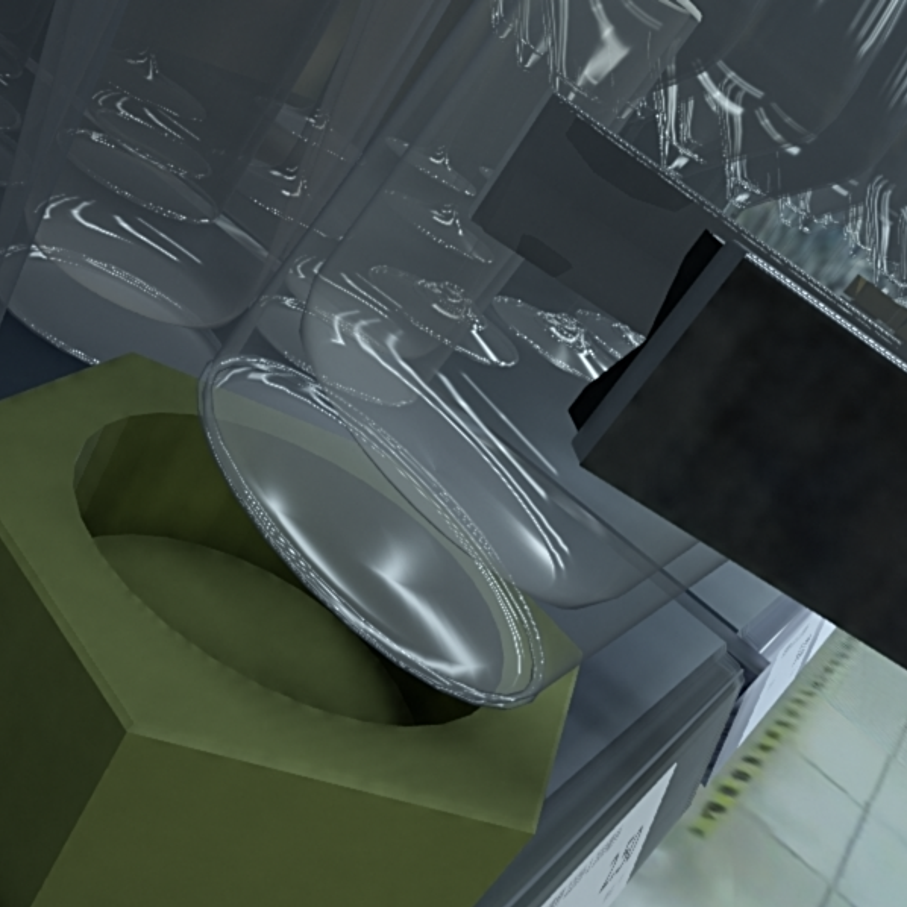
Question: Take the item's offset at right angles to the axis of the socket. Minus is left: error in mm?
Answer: 6.7 mm
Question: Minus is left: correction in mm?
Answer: -6.7 mm
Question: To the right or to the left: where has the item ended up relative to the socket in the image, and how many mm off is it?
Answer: To the right, 6.7 mm
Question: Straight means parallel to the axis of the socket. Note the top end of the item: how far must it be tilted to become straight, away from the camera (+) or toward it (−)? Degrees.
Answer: -4°
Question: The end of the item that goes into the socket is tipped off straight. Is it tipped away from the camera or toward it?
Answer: toward
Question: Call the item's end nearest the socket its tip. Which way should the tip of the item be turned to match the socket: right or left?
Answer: Right
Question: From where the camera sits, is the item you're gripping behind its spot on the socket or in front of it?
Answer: In front
